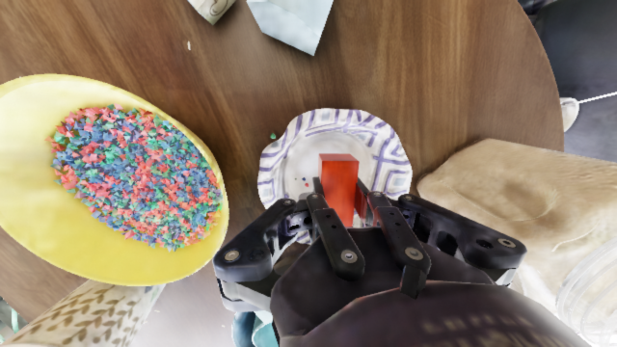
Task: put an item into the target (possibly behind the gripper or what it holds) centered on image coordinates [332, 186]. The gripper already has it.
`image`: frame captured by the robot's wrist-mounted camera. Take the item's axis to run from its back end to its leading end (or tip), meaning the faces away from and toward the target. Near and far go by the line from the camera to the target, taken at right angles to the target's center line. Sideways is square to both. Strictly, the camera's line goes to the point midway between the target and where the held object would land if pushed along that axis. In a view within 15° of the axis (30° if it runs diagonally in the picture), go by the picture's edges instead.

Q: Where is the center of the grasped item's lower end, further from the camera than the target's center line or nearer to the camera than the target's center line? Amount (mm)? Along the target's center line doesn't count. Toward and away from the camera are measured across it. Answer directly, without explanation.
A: 5.6 mm nearer
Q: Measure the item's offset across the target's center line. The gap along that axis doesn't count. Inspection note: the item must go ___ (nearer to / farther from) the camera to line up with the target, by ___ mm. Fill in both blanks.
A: Farther from, 5.6 mm
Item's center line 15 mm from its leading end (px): (335, 189)
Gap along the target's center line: 5.5 mm
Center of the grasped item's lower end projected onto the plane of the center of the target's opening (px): (331, 181)
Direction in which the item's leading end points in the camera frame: [-0.05, -0.31, 0.95]
